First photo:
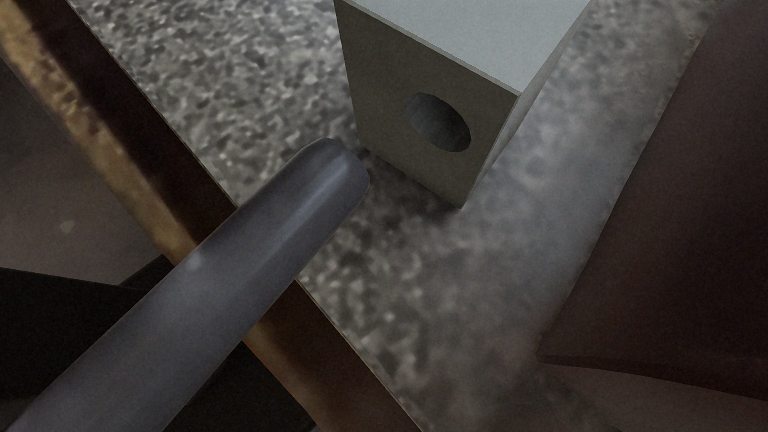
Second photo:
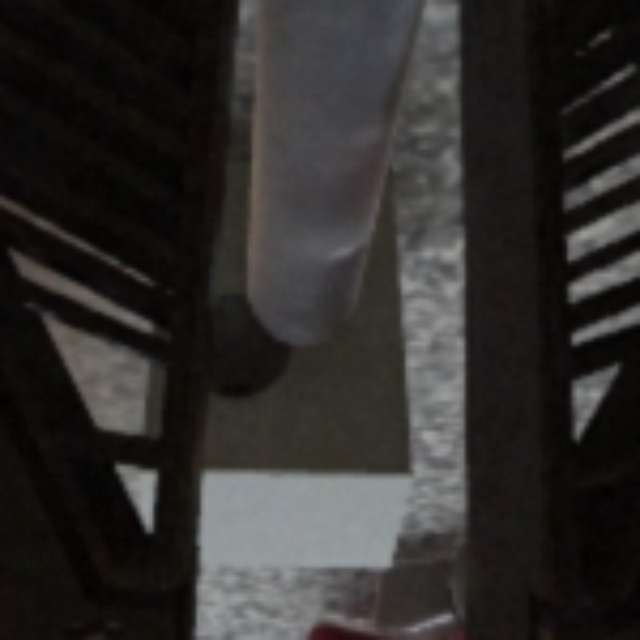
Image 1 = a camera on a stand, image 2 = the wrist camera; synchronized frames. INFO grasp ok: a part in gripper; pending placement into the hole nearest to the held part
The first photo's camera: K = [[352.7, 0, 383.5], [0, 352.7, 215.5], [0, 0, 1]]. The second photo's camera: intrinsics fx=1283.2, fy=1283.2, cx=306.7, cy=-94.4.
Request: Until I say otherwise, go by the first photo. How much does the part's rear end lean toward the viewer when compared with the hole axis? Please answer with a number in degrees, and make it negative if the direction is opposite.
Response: 7.5
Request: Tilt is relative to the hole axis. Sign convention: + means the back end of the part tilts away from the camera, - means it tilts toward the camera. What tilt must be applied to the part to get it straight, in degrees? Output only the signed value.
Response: +7.5
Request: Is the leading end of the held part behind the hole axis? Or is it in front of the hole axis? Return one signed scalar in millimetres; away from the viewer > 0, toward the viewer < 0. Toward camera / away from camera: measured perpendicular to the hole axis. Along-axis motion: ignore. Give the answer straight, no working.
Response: -0.9
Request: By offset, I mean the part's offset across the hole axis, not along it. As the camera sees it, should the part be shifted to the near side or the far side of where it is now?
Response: the far side
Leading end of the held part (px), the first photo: [343, 163]
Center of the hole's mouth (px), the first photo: [436, 124]
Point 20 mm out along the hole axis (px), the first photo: [384, 190]
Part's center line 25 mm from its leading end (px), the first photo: [256, 254]
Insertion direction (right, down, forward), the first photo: [0.59, -0.77, 0.24]
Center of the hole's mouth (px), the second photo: [236, 343]
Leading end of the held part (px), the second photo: [301, 297]
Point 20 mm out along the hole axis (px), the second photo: [238, 276]
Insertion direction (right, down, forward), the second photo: [-0.05, 0.73, 0.68]
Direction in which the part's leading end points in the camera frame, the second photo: [-0.06, 0.63, 0.77]
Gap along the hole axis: 21.5 mm
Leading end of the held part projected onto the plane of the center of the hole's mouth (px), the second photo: [294, 369]
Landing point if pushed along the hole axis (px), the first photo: [404, 92]
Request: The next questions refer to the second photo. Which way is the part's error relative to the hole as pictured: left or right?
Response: Right
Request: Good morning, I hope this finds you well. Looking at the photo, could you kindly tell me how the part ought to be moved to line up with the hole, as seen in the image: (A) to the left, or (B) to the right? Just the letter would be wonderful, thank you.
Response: A
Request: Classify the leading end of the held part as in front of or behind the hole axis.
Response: In front
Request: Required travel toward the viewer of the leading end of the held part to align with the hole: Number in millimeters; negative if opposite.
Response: -3.8
